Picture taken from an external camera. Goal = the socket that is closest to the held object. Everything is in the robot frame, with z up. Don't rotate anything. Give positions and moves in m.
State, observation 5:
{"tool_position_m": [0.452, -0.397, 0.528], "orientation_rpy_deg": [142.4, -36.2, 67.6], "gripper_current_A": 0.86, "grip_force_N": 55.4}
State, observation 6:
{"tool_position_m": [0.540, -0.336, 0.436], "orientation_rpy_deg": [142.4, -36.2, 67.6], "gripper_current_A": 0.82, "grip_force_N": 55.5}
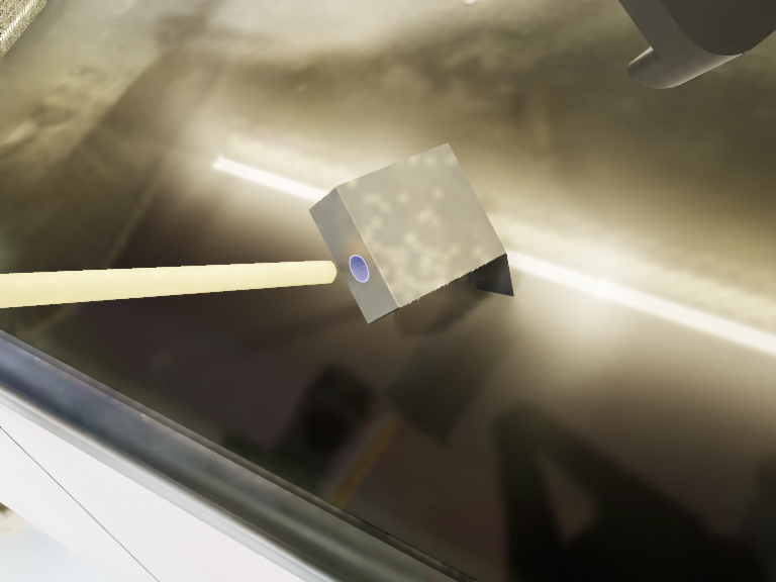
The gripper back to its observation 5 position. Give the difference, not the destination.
[-0.088, -0.061, 0.092]
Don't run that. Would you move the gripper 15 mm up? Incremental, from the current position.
[0.000, 0.000, 0.015]
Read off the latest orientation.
[142.4, -36.2, 67.6]
